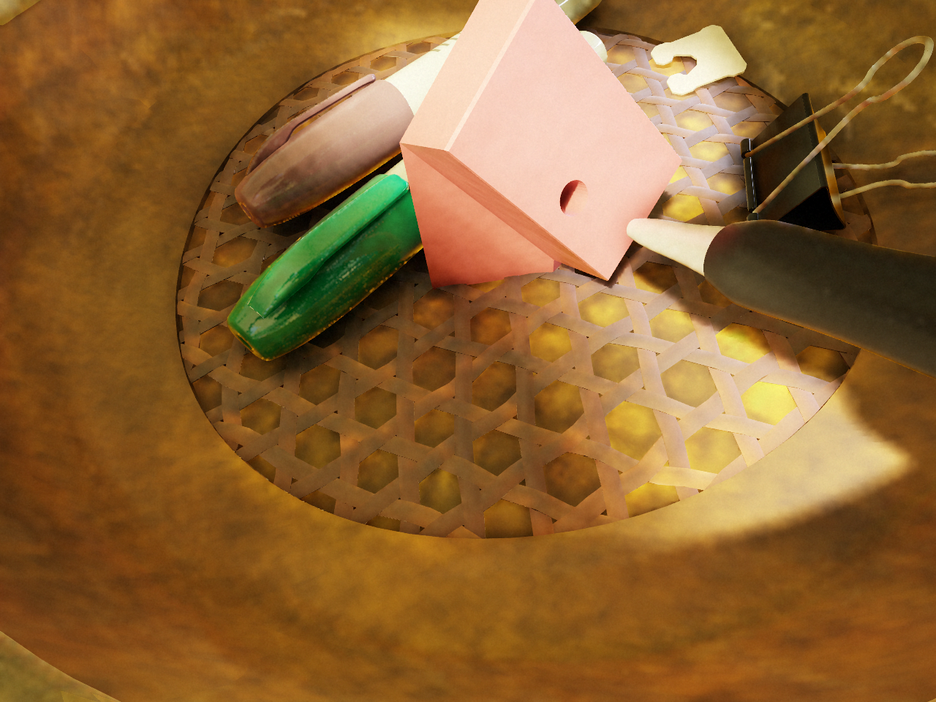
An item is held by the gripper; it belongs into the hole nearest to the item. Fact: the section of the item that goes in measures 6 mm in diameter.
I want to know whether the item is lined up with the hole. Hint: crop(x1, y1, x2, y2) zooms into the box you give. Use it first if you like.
crop(320, 0, 790, 470)
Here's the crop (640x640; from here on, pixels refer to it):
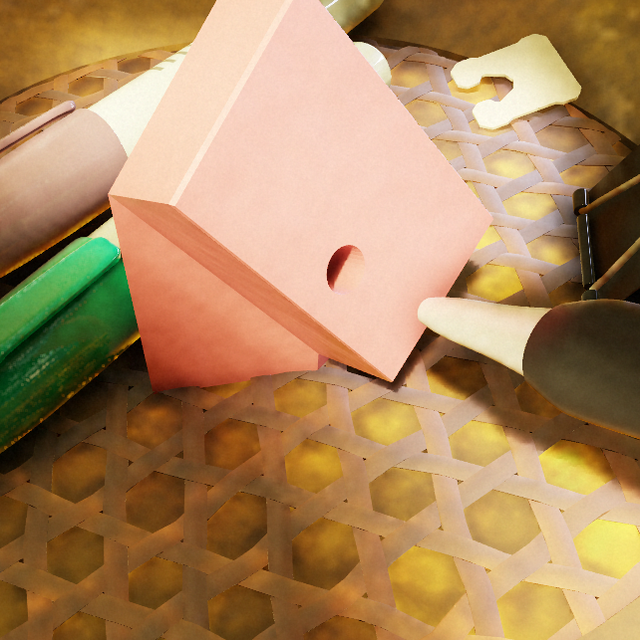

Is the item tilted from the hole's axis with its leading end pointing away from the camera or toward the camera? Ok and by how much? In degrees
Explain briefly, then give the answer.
Leading end at (425, 310)
20 mm back along its center line: (578, 354)
If it were straight, that would be at (583, 351)
The difference has a component of 3.3 px toward the camera
At about 6.25 px/mm, that's 3.3 / 6.25 = 0.5 mm
Its back end leans asin(0.5 / 20) = 1° that way, so its leading end points away from the camera
Final answer: 1° away

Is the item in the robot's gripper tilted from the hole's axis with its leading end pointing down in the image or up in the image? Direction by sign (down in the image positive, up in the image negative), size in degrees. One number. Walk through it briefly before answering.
Leading end at (425, 310)
20 mm back along its center line: (578, 354)
If it were straight, that would be at (583, 351)
The difference has a component of 4.4 px down in the image
At about 11.39 px/mm, that's 4.4 / 11.39 = 0.4 mm
Its back end leans asin(0.4 / 20) = 1° that way, so its leading end points up in the image
Final answer: -1

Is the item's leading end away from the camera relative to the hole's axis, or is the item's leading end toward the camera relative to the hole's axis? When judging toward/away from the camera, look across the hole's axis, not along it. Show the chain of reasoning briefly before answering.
Leading end at (425, 310), hole at (345, 270)
Gap along the axis ≈ 19.7 mm
Pushed straight in, it lands at (319, 282)
Its miss has a component of 21.8 px toward the camera
Scale that way ≈ 5.62 px/mm
Offset = 21.8 / 5.62 = 3.9 mm
Final answer: Toward
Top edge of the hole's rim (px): (353, 245)
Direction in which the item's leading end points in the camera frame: [-0.46, -0.39, 0.80]
